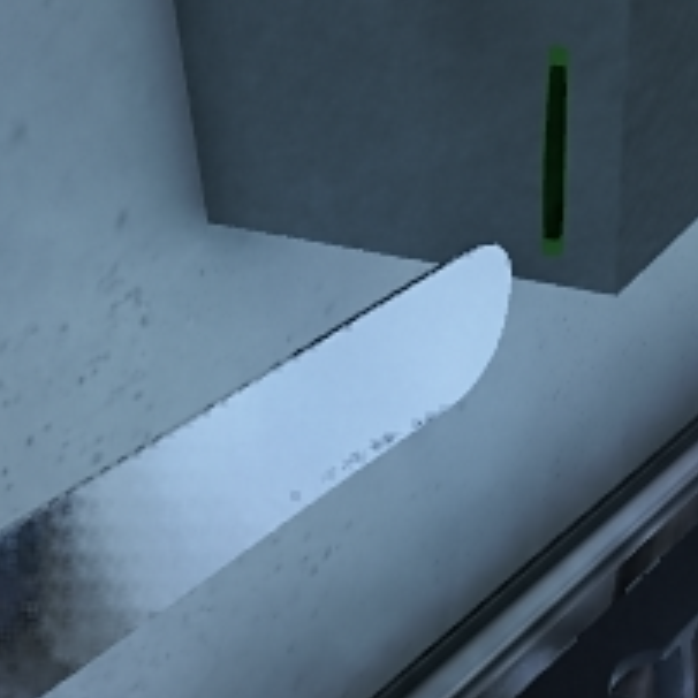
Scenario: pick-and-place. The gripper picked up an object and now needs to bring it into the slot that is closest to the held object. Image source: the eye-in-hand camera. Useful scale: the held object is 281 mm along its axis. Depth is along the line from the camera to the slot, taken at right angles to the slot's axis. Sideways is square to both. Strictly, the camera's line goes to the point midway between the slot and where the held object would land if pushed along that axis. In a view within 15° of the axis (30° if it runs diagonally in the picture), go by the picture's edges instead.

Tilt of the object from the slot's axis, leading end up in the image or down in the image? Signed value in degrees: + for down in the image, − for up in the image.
5.8
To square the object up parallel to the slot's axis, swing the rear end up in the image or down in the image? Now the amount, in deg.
Down, 5.8°
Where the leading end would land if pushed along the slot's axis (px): [576, 238]
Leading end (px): [505, 301]
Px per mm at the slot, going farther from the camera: 5.8
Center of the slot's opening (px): [554, 156]
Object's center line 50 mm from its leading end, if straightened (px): [313, 472]
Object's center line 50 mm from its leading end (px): [291, 442]
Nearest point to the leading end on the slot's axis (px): [480, 217]
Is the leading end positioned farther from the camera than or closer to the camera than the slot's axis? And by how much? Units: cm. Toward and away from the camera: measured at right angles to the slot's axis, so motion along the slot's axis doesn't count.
Farther, 0.8 cm
